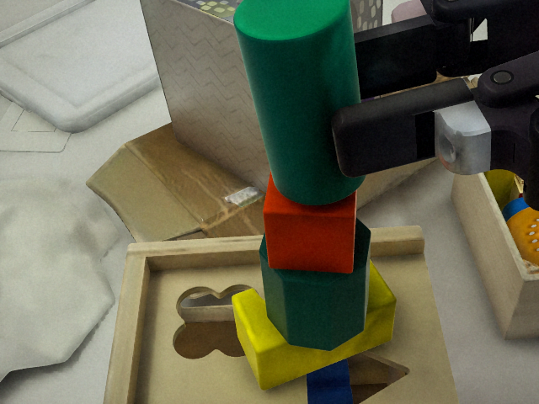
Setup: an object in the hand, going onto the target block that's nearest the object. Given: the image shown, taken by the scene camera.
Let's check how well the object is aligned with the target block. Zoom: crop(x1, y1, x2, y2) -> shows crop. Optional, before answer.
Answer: crop(150, 0, 450, 300)
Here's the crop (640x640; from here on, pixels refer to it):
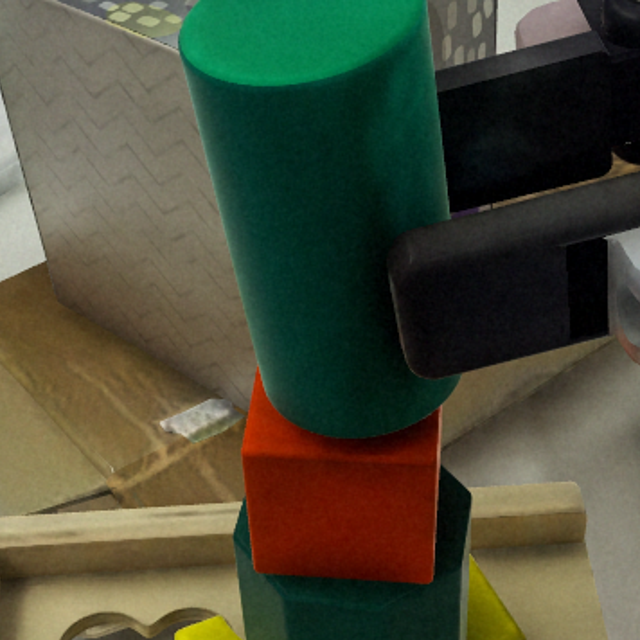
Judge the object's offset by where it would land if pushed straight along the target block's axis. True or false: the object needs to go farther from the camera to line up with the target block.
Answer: False
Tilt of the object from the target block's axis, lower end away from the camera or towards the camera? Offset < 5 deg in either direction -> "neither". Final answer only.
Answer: neither
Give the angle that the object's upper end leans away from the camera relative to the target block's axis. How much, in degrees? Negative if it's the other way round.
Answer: -1
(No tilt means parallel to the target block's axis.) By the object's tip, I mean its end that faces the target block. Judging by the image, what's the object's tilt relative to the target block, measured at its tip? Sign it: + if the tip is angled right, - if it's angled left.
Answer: 7°
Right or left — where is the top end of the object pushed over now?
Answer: It is pushed over to the left.
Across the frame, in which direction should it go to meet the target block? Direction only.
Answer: left
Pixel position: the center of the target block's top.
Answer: (346, 384)
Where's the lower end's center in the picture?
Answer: (363, 367)
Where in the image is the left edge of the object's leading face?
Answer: (263, 378)
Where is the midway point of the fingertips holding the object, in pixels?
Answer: (374, 236)
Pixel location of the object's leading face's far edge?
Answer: (362, 300)
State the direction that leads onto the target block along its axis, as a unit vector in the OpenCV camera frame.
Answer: [0.06, 0.70, 0.71]
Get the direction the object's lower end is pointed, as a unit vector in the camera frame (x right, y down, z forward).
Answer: [0.19, 0.68, 0.71]
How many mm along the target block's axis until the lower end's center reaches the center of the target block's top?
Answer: 2.8 mm
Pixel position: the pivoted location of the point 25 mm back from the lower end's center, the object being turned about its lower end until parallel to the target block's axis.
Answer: (362, 234)
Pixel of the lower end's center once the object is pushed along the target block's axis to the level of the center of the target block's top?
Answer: (364, 381)
